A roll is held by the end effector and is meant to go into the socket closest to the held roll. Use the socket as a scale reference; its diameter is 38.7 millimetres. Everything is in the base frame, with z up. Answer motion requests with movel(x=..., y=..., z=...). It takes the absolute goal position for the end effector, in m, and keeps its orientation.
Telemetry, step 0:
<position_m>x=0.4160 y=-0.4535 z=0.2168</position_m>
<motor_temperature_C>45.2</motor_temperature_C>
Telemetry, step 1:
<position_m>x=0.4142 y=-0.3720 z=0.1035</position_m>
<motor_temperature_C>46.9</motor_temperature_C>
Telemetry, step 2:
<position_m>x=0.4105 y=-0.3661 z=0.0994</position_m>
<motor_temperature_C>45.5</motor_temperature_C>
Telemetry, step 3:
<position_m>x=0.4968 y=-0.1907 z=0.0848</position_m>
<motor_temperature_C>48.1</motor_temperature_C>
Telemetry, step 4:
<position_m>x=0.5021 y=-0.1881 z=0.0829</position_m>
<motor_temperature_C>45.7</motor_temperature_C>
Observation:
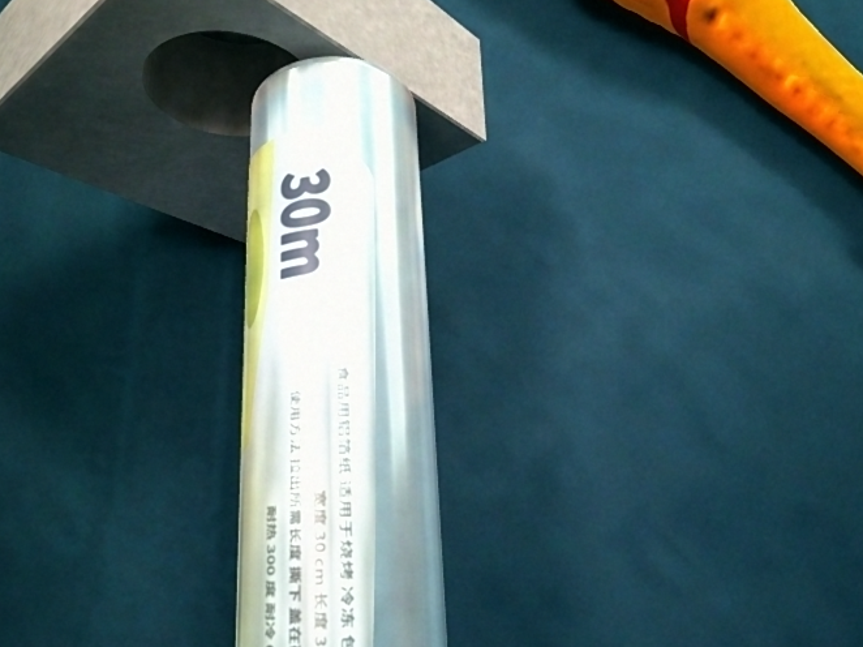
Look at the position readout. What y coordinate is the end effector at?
-0.1881

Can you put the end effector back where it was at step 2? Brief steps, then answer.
Now at x=0.5021 y=-0.1881 z=0.0829
Move by x=-0.0916 y=-0.1780 z=0.0165
x: 0.5021 - 0.0916 = 0.4105
y: -0.1881 - 0.1780 = -0.3661
z: 0.0829 + 0.0165 = 0.0994
Answer: movel(x=0.4105, y=-0.3661, z=0.0994)
